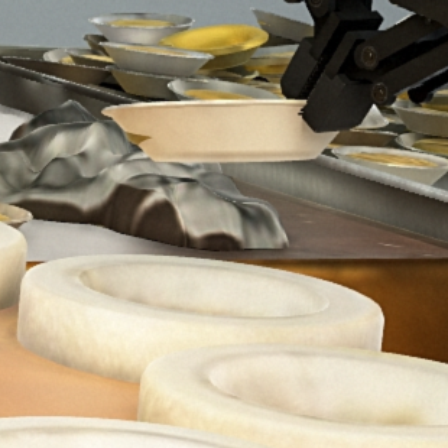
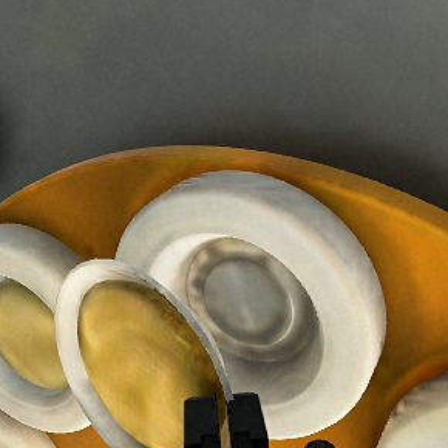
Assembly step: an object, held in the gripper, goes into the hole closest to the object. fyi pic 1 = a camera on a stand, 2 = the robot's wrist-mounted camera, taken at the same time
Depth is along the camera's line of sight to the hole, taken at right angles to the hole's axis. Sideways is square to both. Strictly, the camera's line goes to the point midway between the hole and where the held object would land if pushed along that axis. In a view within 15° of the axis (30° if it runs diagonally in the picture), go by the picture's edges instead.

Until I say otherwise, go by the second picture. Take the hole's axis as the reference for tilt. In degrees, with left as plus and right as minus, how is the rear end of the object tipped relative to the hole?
+10°
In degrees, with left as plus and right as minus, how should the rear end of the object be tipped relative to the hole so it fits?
-10°
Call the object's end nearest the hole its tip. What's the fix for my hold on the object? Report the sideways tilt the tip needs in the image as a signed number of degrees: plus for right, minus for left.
-10°
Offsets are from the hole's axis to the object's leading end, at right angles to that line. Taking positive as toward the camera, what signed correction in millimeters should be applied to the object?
-6 mm
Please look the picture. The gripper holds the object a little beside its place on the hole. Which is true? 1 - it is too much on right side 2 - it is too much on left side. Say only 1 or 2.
2
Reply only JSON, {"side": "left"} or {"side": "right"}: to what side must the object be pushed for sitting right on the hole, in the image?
{"side": "right"}
